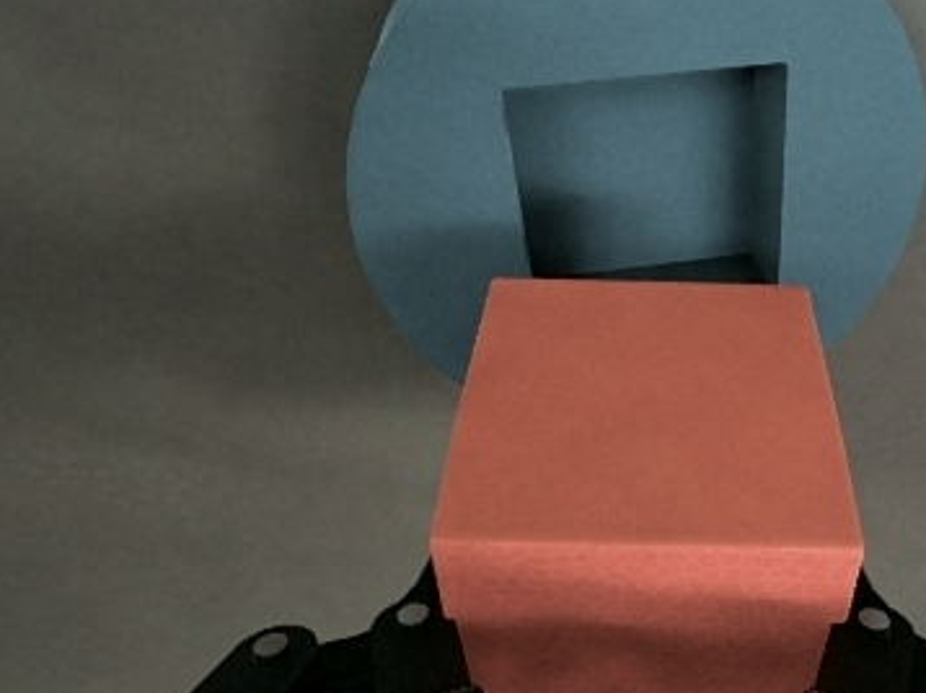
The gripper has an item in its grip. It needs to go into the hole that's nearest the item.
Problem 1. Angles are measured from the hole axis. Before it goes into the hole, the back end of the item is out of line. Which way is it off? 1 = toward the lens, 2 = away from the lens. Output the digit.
2

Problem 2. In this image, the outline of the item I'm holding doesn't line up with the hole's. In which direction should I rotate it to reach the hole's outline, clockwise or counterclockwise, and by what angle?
Counterclockwise, 3.4°.

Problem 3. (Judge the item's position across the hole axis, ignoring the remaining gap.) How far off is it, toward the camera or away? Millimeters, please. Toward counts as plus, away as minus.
-25 mm

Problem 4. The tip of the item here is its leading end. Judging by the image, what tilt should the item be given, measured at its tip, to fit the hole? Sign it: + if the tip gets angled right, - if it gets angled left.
-11.7°

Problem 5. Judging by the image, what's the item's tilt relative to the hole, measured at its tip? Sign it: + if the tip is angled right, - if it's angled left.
11.7°

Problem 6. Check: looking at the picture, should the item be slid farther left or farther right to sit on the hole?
Farther right

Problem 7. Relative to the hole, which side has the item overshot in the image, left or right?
Left

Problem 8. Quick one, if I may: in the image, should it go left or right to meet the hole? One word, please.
right
